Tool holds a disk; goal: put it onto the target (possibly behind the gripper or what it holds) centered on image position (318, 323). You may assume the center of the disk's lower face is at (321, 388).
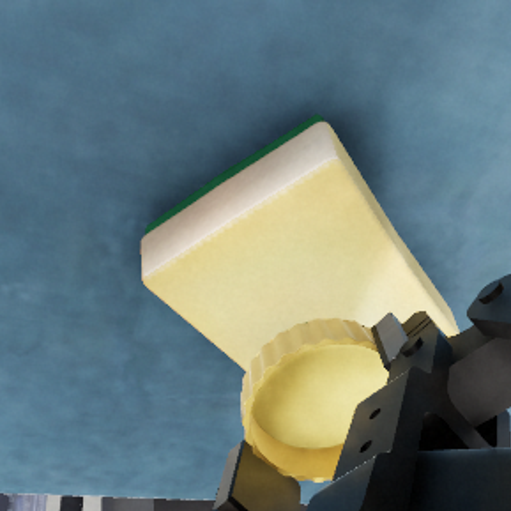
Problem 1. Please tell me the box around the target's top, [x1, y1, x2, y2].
[129, 154, 468, 430]
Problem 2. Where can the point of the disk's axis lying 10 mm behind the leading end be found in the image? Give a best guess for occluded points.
(328, 408)
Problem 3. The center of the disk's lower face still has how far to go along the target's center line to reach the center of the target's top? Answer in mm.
37.1 mm
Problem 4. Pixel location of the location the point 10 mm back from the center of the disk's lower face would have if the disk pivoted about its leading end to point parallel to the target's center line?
(327, 416)
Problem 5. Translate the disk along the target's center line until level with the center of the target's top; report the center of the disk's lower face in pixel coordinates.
(301, 296)
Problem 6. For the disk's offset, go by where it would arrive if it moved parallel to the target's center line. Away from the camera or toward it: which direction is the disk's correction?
Away from the camera.
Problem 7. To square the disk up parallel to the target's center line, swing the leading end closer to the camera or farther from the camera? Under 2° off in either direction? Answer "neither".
closer
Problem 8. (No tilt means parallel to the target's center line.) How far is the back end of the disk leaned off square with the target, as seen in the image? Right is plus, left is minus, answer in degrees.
5°
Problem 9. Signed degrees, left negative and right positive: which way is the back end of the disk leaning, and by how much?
+5°
